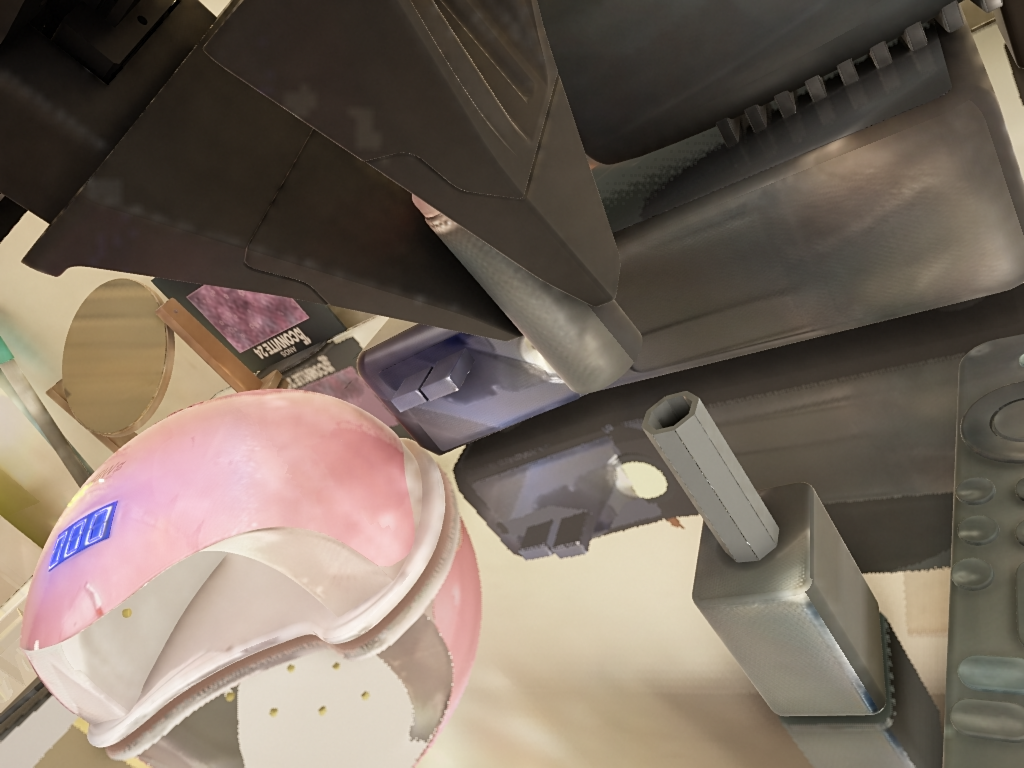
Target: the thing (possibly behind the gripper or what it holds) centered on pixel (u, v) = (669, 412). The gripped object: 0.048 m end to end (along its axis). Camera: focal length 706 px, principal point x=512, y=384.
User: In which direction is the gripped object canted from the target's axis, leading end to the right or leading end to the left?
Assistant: right

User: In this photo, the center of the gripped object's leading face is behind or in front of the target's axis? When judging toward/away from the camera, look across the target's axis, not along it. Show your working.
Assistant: Leading end at x=603, y=359, target at x=669, y=412
Gap along the axis ≈ 18.4 mm
Pushed straight on, it lands at x=649, y=427
Its miss has a component of 2.2 px toward the viewer
Scale that way ≈ 2.64 px/mm
Offset = 2.2 / 2.64 = 0.8 mm
So: in front
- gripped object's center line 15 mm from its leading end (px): x=558, y=305
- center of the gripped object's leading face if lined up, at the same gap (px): x=625, y=343
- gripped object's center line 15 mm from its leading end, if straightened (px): x=562, y=298
